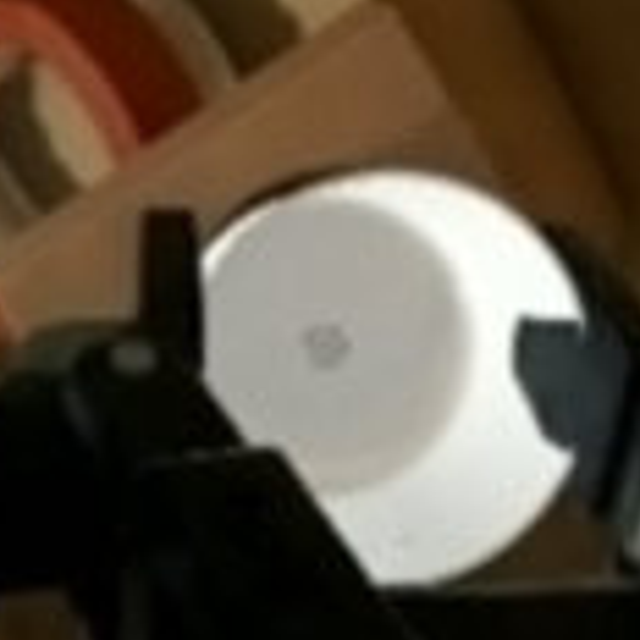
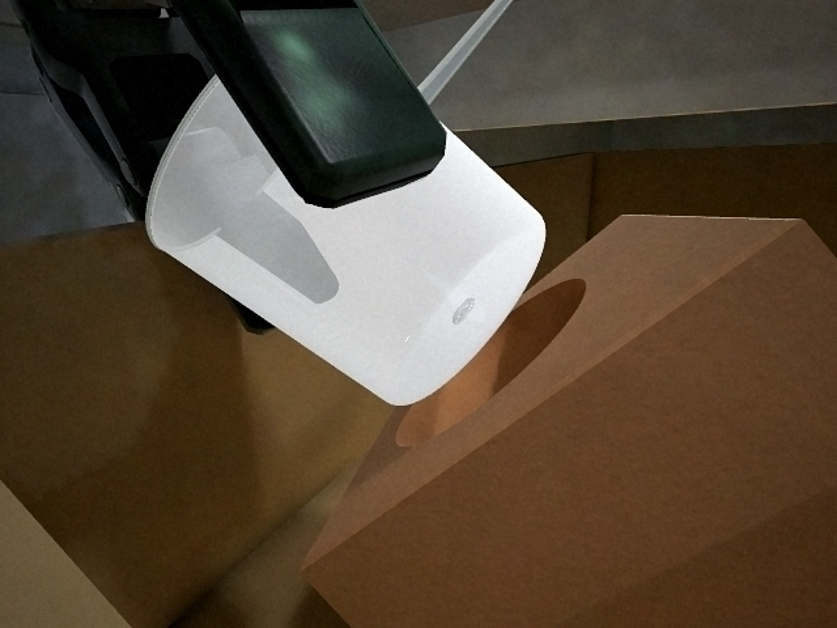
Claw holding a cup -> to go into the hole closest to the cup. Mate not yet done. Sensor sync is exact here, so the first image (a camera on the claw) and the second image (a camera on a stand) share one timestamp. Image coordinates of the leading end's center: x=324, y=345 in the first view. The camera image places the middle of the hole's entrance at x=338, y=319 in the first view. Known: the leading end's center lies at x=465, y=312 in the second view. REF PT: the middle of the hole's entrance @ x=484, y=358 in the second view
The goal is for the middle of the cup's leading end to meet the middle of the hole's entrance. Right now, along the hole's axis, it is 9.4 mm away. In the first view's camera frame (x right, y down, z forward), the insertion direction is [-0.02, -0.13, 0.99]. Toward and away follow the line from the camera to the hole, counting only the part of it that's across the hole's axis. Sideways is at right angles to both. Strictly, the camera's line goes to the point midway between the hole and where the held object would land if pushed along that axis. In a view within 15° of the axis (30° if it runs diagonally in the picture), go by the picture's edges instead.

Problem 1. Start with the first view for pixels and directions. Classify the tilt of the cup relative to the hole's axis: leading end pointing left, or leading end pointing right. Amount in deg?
left, 6°
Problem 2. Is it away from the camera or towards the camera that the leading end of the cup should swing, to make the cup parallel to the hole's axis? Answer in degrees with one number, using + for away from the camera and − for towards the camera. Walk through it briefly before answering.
Leading end at x=324, y=345
30 mm back along its center line: x=361, y=367
If it were straight, that would be at x=361, y=422
The difference has a component of 47.0 px towards the camera
At about 7.35 px/mm, that's 47.0 / 7.35 = 6.4 mm
Its tail end leans asin(6.4 / 30) = 12° that way, so its leading end points away from the camera
Answer: -12
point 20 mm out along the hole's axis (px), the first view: x=361, y=362
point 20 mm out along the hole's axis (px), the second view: x=417, y=282
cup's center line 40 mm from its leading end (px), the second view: x=293, y=175
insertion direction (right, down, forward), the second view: [0.66, 0.75, 0.03]
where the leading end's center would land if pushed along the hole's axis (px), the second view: x=498, y=349
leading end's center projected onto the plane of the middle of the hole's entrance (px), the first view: x=315, y=326
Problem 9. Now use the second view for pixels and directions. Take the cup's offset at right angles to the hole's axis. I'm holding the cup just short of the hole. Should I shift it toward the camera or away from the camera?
I should shift it away from the camera.
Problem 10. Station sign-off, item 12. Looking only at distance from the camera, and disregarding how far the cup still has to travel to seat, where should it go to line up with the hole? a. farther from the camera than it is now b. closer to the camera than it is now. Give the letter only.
a
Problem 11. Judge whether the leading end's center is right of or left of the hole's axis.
right
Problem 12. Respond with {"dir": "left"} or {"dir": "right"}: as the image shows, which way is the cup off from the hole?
{"dir": "right"}
